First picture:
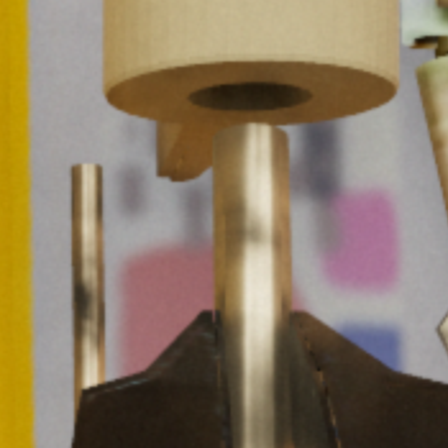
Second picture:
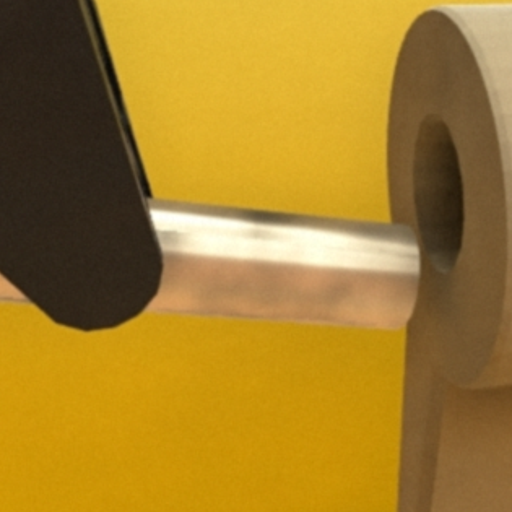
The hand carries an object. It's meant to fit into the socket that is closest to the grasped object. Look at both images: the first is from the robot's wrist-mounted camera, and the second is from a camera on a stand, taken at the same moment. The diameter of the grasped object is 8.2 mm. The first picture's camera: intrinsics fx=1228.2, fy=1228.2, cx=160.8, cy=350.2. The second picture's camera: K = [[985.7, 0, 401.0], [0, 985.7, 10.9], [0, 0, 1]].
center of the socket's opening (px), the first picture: (250, 97)
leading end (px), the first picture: (250, 138)
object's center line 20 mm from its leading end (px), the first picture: (253, 314)
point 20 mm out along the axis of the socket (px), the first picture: (251, 287)
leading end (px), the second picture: (401, 276)
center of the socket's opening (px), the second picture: (436, 192)
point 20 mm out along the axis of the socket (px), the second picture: (189, 211)
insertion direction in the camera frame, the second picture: [0.96, -0.02, 0.29]
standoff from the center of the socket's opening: 3.0 mm
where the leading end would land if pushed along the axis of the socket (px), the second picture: (435, 273)
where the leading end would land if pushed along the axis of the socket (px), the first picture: (250, 111)

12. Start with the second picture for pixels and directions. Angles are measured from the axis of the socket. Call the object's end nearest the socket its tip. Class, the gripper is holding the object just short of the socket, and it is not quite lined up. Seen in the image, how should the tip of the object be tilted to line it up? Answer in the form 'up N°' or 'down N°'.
up 10°

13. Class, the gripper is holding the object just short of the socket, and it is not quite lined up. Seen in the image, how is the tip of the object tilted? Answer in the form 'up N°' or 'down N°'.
down 10°

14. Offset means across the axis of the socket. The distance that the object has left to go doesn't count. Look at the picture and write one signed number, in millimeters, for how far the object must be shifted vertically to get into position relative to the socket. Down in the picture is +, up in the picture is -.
-6.5 mm

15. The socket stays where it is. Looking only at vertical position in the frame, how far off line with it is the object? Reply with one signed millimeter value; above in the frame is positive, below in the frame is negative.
-6.5 mm

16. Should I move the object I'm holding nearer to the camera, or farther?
I should move it nearer.

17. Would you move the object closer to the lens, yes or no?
Yes

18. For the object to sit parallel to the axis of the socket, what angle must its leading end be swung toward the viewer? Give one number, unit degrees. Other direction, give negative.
5

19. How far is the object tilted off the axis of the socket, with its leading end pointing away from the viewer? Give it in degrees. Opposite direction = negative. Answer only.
5
